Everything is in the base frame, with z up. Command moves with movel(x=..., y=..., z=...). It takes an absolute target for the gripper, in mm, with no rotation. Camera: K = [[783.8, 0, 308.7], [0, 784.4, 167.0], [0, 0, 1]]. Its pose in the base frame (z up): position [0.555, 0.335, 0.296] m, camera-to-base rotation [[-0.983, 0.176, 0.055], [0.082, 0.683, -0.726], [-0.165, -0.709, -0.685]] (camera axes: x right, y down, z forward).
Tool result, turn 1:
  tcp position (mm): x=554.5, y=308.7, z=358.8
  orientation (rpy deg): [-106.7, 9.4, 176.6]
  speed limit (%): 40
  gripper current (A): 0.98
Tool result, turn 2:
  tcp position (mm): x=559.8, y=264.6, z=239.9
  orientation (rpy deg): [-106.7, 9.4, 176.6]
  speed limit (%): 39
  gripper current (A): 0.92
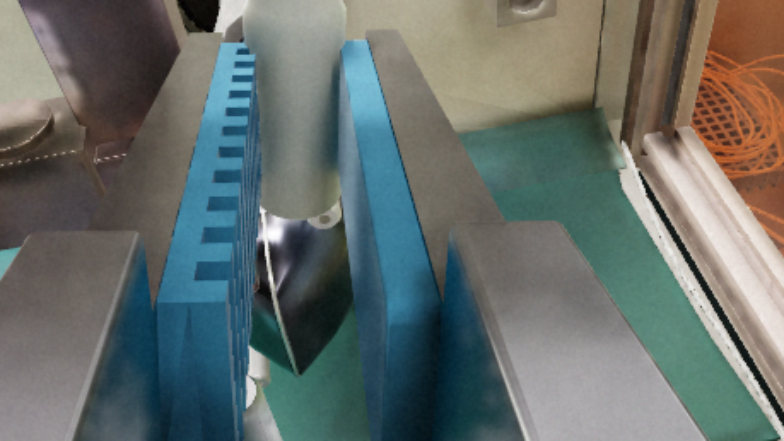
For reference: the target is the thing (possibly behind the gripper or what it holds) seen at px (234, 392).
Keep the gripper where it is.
movel(x=559.8, y=264.6, z=239.9)
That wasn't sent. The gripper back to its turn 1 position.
movel(x=554.5, y=308.7, z=358.8)
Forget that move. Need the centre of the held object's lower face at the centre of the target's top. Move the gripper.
movel(x=574.4, y=274.5, z=212.6)
